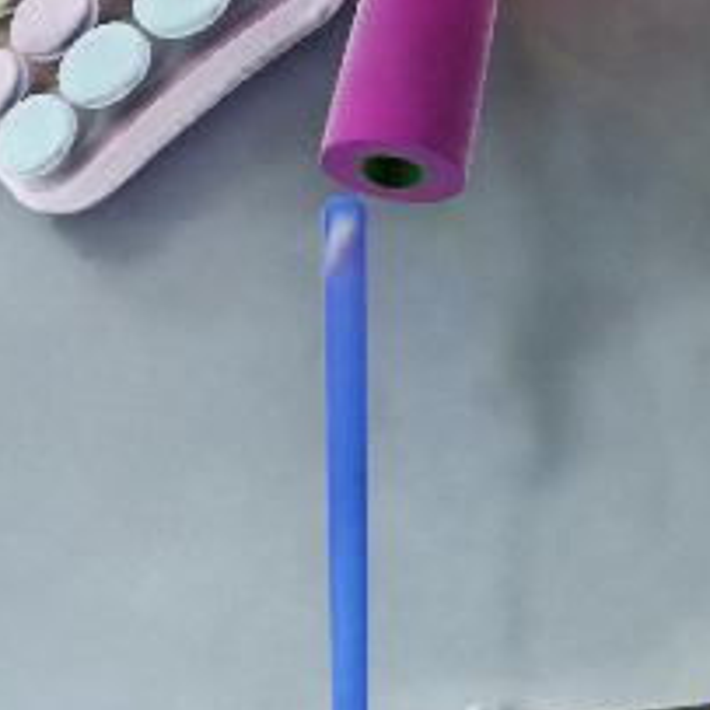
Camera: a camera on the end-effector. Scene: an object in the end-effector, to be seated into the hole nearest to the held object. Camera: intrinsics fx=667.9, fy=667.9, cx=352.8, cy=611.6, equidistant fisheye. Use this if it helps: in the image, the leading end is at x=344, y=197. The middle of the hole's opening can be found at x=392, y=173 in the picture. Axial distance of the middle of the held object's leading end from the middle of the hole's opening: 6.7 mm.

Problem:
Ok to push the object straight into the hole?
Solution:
No. Tilt the object's back end 11.5° left and 8.1° toward the camera, pivoting on its leading end. Move the object 5.7 mm right and 3.2 mm away from the camera. Then push it straight in.
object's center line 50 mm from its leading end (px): x=348, y=552
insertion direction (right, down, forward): [0.18, -0.96, -0.21]
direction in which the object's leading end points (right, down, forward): [-0.01, -0.94, -0.35]
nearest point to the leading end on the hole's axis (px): x=383, y=213
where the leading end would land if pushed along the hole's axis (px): x=353, y=156
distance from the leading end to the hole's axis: 6.5 mm
